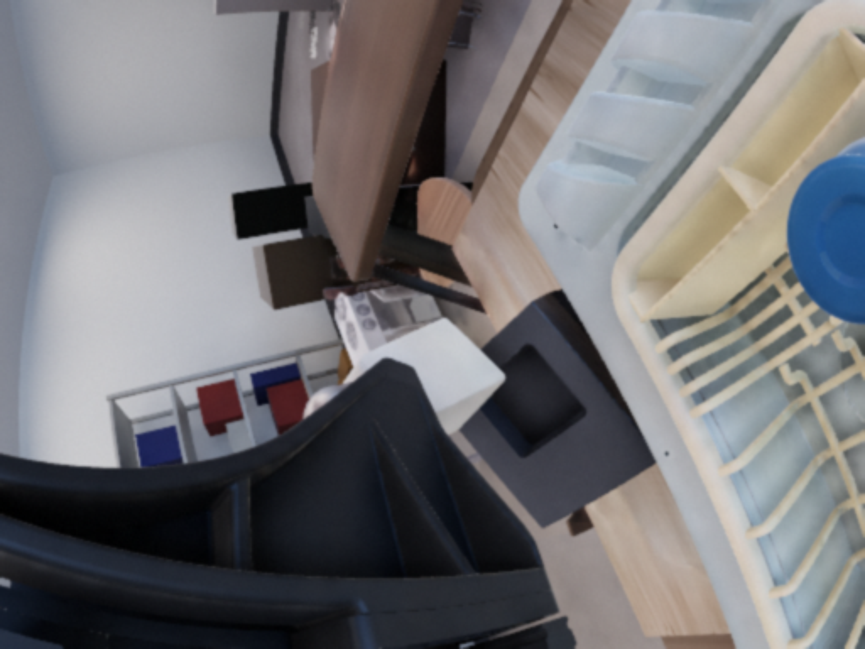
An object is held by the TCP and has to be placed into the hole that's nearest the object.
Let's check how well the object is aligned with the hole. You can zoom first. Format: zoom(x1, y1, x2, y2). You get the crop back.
zoom(310, 180, 680, 550)
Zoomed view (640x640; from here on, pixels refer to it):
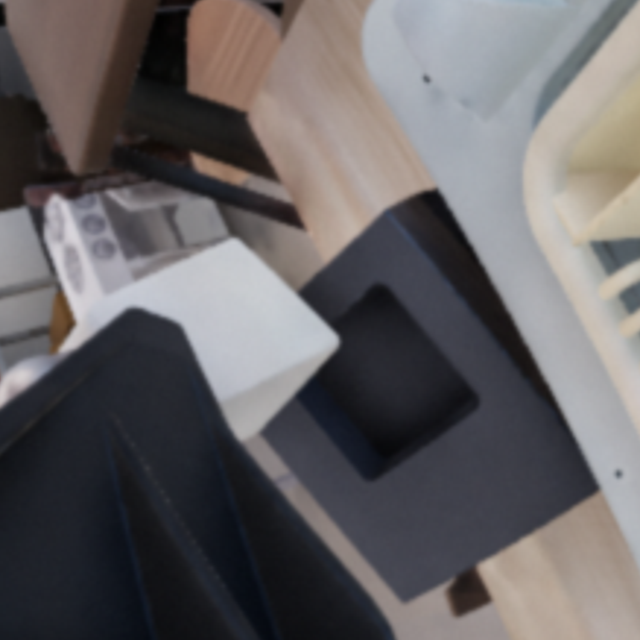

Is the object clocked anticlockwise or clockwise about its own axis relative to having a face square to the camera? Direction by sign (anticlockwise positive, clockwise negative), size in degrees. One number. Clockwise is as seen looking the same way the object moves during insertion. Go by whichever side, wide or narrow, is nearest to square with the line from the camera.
19

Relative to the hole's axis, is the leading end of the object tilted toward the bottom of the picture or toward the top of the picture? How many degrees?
Down, 3 degrees

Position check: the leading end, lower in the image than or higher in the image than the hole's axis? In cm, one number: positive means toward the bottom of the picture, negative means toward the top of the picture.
-1.46

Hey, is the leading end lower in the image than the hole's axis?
No

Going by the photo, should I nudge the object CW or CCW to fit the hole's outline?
Nudge it 7° CW.

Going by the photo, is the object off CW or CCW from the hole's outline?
It's off 7° CCW.

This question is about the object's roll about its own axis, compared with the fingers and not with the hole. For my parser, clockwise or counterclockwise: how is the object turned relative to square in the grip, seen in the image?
counterclockwise

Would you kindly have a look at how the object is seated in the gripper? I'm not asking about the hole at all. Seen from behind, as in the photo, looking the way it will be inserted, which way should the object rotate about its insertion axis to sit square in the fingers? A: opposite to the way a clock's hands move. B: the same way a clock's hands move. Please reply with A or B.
B

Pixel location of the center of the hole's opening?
(375, 387)

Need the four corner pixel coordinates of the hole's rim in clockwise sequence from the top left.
(273, 370), (380, 278), (484, 404), (368, 484)

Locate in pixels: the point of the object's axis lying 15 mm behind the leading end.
(215, 353)

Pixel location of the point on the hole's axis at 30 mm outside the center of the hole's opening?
(333, 434)

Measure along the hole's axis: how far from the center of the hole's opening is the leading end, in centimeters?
1.86 cm

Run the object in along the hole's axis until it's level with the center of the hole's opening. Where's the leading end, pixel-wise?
(278, 317)

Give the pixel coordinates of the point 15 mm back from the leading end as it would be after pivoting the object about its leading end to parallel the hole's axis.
(215, 357)
